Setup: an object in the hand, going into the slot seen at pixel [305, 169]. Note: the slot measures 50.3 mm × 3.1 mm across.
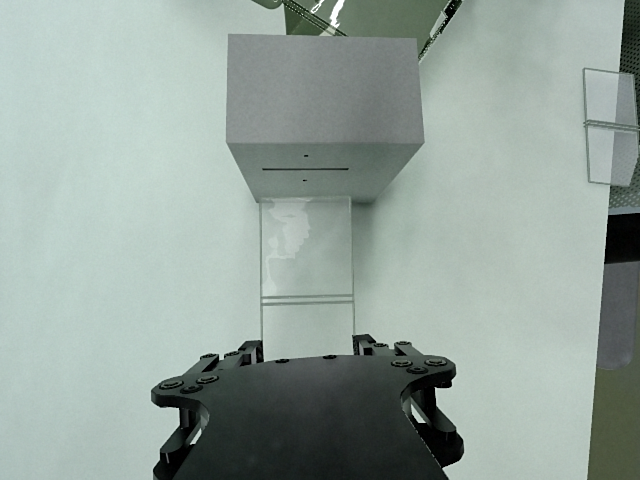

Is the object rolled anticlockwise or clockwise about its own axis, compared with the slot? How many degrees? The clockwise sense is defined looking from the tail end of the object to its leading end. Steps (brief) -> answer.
Across its leading end, its midline runs from (259, 196) to (351, 195)
Matched to the slot, that would run from (259, 196) to (350, 195)
So it's rolled about 1° anticlockwise
=> 1° anticlockwise
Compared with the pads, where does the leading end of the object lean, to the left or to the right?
right
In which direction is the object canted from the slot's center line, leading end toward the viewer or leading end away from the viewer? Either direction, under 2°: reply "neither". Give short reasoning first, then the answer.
If it were straight, the object would be seen about 73° from end-on
It's seen about 78° from end-on
Its tail end leans 78 - 73 = 5° away from the viewer, so its leading end points toward the viewer
=> toward
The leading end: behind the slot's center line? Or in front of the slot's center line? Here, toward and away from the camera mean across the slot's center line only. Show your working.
Leading end at (305, 196), slot at (305, 169)
Gap along the axis ≈ 20.5 mm
Pushed straight in, it lands at (304, 159)
Its miss has a component of 9.6 px toward the viewer
Scale that way ≈ 0.68 px/mm
Offset = 9.6 / 0.68 = 14.1 mm
=> in front
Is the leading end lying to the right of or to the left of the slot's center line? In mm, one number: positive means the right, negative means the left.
-0.3
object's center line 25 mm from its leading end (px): (306, 243)
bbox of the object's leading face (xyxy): [259, 195, 351, 197]
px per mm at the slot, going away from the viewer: 0.6
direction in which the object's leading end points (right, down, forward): [-0.02, -1.00, 0.07]
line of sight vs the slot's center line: 69°
